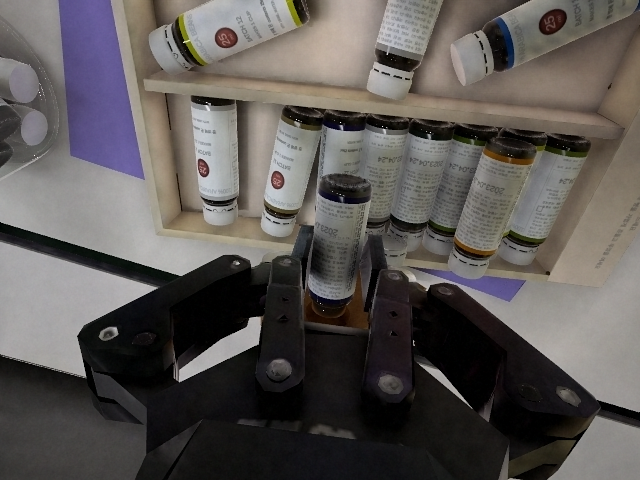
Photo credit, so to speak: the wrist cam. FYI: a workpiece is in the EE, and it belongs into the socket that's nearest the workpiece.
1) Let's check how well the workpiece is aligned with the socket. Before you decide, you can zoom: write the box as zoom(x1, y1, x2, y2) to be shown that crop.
zoom(180, 150, 440, 410)
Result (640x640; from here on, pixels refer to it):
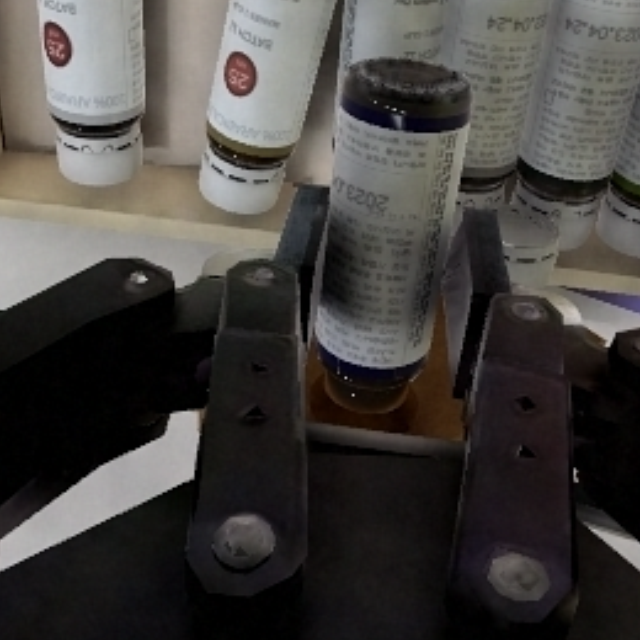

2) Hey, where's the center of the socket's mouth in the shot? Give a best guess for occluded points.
(363, 401)

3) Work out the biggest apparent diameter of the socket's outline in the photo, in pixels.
111

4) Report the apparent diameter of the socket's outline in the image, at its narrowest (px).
77

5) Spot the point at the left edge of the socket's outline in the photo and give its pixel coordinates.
(309, 392)

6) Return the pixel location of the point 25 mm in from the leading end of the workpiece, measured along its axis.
(379, 287)

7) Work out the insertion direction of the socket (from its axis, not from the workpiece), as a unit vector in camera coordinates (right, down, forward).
[-0.09, 0.84, 0.53]

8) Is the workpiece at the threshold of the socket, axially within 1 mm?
no

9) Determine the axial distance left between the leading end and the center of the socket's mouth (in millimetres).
7.9

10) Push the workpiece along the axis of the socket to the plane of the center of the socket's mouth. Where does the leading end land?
(361, 412)

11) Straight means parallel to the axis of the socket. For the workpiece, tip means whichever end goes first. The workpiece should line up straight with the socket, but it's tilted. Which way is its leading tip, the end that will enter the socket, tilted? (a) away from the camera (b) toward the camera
b

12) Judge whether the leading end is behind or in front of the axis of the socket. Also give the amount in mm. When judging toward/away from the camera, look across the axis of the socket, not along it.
3.7 mm in front

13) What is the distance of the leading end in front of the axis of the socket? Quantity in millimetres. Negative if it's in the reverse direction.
3.7
